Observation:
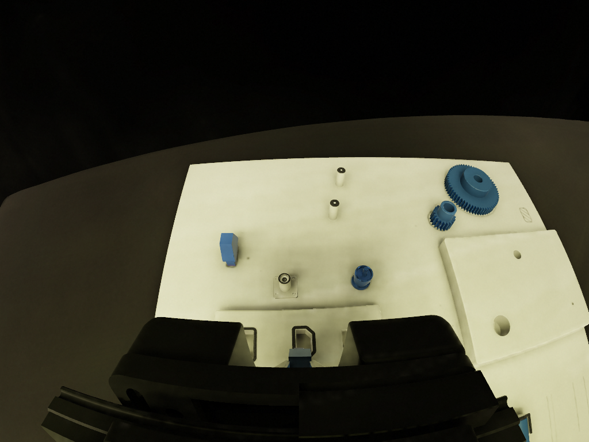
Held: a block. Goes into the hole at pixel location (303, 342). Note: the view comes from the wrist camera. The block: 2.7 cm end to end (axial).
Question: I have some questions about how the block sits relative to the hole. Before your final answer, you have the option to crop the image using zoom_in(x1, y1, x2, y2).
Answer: zoom_in(250, 320, 350, 420)
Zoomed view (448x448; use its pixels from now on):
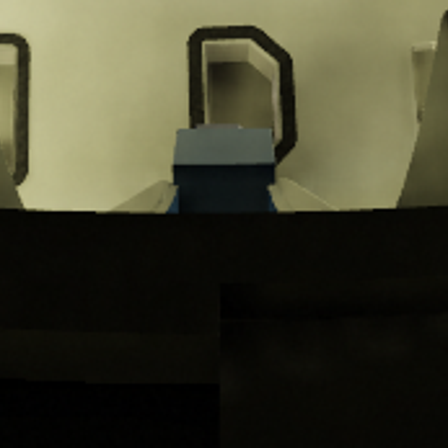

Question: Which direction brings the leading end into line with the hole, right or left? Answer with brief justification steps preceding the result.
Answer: Leading end at [225, 179], hole at [242, 102]
Gap along the axis ≈ 7.3 mm
Pushed straight in, it lands at [225, 187]
Its miss has a component of 17.3 px left
Scale that way ≈ 6.94 px/mm
Offset = 17.3 / 6.94 = 2.5 mm
Final answer: Right

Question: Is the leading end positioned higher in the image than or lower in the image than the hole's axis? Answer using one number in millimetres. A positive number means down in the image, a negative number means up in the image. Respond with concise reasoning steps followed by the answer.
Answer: Leading end at [225, 179], hole at [242, 102]
Gap along the axis ≈ 7.3 mm
Pushed straight in, it lands at [225, 187]
Its miss has a component of 84.4 px down in the image
Scale that way ≈ 6.57 px/mm
Offset = 84.4 / 6.57 = 12.8 mm
Final answer: 12.8

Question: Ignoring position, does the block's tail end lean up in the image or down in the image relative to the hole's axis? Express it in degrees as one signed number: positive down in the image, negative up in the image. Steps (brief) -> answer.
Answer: Leading end at [225, 179]
10 mm back along its center line: [225, 201]
If it were straight, that would be at [225, 168]
The difference has a component of 32.2 px down in the image
At about 7.27 px/mm, that's 32.2 / 7.27 = 4.4 mm
Its tail end leans asin(4.4 / 10) = 26° that way, so its leading end points up in the image
Final answer: 26
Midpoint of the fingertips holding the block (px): [218, 207]
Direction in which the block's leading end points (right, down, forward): [0.02, 0.17, 0.99]
